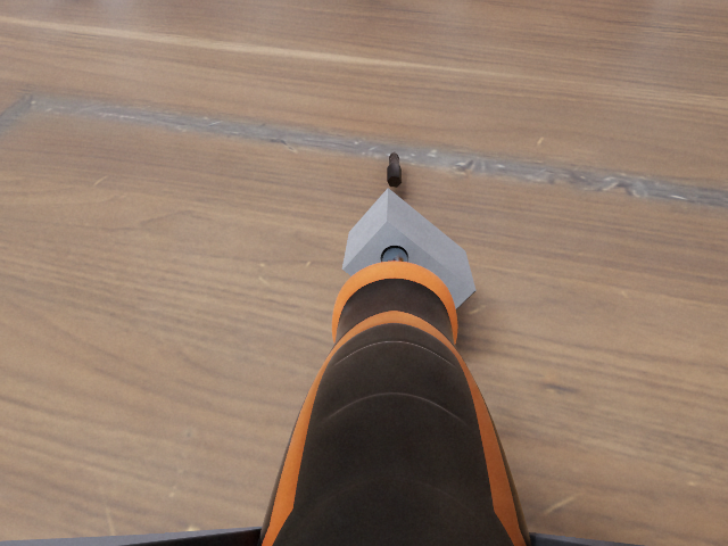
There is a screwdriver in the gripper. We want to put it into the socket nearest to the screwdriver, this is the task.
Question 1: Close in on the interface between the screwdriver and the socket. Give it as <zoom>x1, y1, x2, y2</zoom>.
<zoom>340, 220, 460, 340</zoom>
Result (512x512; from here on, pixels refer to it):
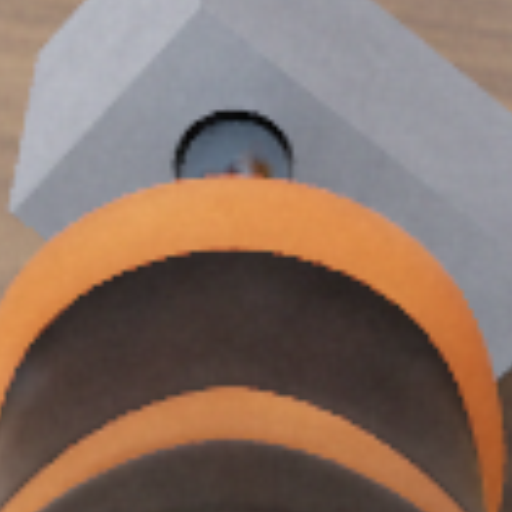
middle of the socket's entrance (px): x=233, y=165
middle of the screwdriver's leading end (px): x=235, y=168
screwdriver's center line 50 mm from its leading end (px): x=234, y=421
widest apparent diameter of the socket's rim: 122 px
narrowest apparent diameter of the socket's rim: 110 px
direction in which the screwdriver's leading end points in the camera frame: [0.05, -0.33, 0.94]
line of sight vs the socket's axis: 24°
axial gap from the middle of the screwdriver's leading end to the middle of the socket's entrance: 0.0011 m
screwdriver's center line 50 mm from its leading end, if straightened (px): x=234, y=493
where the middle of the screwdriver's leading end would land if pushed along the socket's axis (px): x=235, y=163
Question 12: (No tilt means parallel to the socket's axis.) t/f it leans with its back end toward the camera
true
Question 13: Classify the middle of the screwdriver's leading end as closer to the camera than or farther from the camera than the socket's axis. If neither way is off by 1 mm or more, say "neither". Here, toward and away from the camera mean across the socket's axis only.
neither
